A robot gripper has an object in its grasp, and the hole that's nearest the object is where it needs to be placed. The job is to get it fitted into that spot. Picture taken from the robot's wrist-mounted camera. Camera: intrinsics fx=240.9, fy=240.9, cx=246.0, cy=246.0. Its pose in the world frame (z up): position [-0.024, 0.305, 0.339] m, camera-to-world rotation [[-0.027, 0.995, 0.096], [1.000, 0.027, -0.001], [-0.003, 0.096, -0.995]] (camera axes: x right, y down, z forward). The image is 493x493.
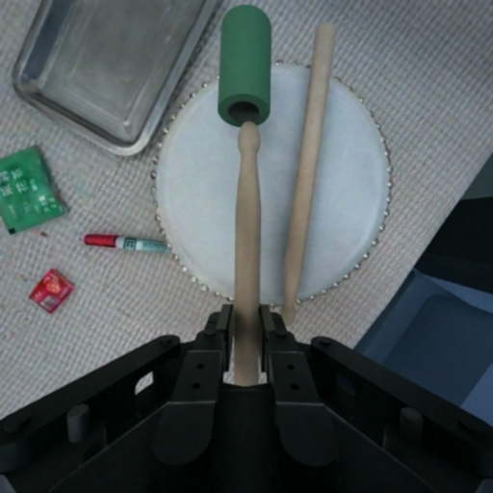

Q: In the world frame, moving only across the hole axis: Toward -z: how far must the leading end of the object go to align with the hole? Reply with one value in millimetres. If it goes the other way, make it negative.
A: 0
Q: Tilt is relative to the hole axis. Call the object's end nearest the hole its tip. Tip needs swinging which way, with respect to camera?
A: Away from the camera.
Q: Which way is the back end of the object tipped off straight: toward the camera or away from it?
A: The back end is tipped away from the camera.
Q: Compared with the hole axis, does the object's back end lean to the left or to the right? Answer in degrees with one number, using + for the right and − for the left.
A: 1
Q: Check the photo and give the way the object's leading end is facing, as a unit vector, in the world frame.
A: [-1.00, -0.02, -0.03]
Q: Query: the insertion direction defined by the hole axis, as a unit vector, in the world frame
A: [-0.98, 0.00, -0.20]
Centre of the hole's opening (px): x=243, y=112
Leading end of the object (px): x=249, y=122
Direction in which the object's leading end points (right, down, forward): [0.01, -1.00, -0.06]
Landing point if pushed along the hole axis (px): x=249, y=112
